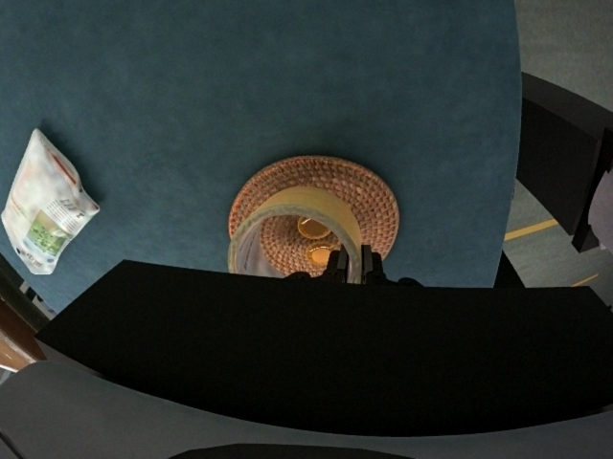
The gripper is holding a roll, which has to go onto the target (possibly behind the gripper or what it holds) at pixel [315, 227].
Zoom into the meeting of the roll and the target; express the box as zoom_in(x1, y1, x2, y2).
zoom_in(210, 160, 400, 350)
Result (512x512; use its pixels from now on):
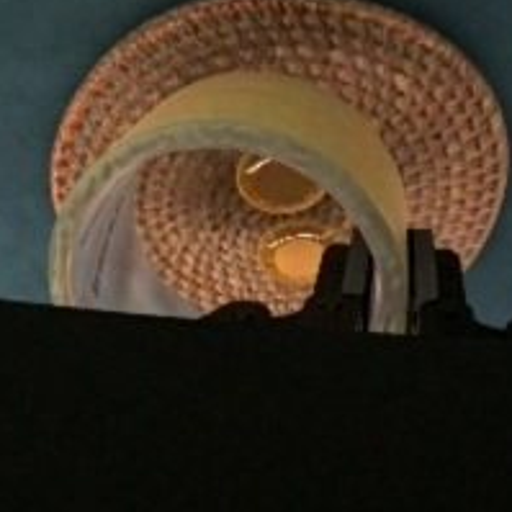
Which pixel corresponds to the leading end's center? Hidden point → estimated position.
[256, 217]
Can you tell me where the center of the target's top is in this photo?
[283, 183]
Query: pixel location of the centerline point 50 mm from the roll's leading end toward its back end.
[222, 296]
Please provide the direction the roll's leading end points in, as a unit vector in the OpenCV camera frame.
[0.16, -0.35, 0.92]
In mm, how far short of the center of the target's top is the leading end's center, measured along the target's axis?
20.1 mm
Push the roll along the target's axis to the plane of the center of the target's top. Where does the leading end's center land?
[256, 176]
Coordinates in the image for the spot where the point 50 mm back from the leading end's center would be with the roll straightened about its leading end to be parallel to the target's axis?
[256, 345]
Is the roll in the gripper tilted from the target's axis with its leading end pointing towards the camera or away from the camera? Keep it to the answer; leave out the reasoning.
Away
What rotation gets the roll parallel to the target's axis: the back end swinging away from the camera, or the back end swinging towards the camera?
Away
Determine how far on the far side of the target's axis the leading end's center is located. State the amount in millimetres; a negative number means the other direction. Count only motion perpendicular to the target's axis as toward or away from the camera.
-3.0
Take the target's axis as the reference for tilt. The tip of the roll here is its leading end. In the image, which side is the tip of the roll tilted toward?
Right
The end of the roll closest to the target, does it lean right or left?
It leans right.
